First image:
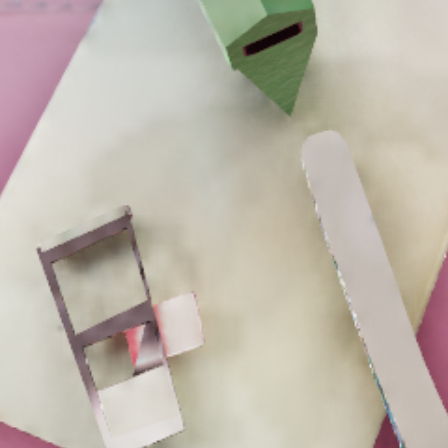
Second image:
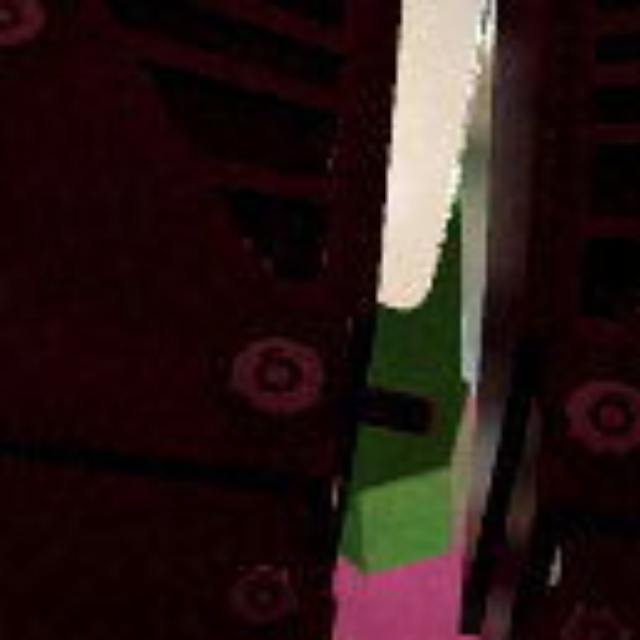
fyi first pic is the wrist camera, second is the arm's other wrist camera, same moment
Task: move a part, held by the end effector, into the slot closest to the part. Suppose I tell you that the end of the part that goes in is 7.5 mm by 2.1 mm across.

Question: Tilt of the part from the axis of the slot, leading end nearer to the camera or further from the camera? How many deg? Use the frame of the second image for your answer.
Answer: nearer, 4°

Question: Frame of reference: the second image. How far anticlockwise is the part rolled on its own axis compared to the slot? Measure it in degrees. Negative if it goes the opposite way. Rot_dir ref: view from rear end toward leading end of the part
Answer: -5

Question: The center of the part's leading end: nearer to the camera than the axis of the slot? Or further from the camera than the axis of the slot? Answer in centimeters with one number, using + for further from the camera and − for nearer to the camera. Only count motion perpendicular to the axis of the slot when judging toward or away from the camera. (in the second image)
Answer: 0.22

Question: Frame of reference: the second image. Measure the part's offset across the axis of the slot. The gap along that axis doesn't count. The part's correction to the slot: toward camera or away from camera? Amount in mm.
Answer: Toward camera, 2.2 mm.

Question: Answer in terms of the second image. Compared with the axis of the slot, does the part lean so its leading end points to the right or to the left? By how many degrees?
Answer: left, 8°
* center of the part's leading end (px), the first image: (318, 135)
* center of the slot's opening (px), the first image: (273, 39)
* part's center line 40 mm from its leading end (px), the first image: (410, 392)
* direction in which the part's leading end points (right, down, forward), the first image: [-0.34, -0.92, 0.18]
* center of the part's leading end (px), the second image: (385, 294)
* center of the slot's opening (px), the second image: (382, 408)
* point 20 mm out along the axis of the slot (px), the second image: (374, 293)
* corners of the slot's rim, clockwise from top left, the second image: (339, 380), (435, 400), (425, 436), (328, 416)
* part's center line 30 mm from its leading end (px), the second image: (425, 74)
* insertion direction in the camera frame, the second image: [0.02, 0.68, 0.74]
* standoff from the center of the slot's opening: 1.60 cm
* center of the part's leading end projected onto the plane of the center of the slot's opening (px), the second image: (391, 385)
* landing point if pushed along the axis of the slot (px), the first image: (273, 47)
